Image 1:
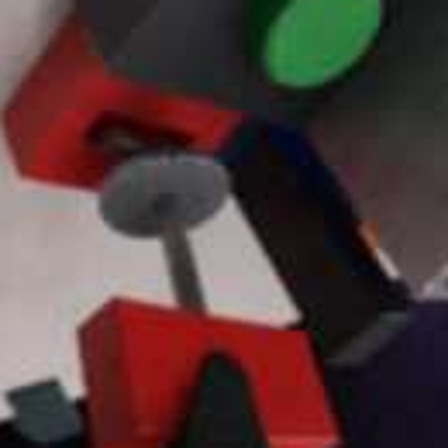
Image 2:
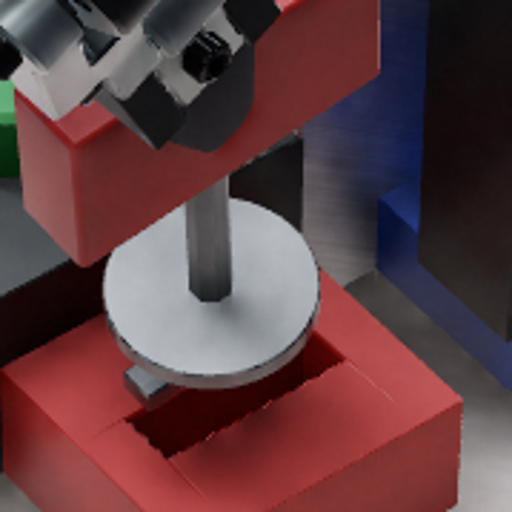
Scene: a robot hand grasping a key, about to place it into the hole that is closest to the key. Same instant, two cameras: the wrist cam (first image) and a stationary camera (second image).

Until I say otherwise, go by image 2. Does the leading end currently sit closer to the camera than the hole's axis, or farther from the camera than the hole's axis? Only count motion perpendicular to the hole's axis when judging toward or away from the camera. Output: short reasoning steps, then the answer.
Image 2: leading end at (214, 355), hole at (236, 388)
Image 1: leading end at (151, 144), hole at (142, 138)
Let g be the gap along the axis, d the offset away from image 2's camera, and s the offset to the right in image 2
s ≈ -2.7 mm
In image 2 it looks 4.0 mm out along the axis: 0.69 g + 0.73 d = 4.0
In image 1 it looks 1.1 mm across the axis (right is positive): 1.0 d - 0.02 s = 1.1
Solving: g = 4.7 mm, d = 1.0 mm
Final answer: farther
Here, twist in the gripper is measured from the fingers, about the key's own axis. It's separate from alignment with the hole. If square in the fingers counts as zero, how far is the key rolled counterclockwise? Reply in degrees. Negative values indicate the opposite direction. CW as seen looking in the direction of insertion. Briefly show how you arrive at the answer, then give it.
Across its leading end, its midline runs from (138, 407) to (290, 304)
Square in the fingers, that would run from (144, 413) to (284, 298)
So it's rolled about 6° clockwise
Final answer: -6
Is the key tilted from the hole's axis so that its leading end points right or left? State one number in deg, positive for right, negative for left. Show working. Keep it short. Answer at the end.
Leading end at (214, 355)
30 mm back along its center line: (207, 212)
If it were straight, that would be at (216, 177)
The difference has a component of 8.4 px left
At about 8.55 px/mm, that's 8.4 / 8.55 = 1.0 mm
Its rear end leans asin(1.0 / 30) = 2° that way, so its leading end points right
Final answer: +2
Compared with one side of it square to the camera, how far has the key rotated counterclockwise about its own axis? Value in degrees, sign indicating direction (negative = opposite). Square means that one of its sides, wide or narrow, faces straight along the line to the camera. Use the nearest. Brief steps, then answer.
Across its leading end, its midline runs from (138, 407) to (290, 304)
Square to the camera, that would run from (117, 360) to (311, 350)
So it's rolled about 36° counterclockwise
Final answer: +36
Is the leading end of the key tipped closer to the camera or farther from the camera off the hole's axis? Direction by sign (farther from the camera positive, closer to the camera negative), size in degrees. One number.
+10
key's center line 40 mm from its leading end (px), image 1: (192, 310)
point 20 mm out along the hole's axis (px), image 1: (177, 207)
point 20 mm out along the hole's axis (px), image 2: (238, 272)
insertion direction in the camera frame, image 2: [0.03, 0.70, 0.71]
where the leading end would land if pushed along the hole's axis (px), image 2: (214, 382)
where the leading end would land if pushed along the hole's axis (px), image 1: (143, 128)
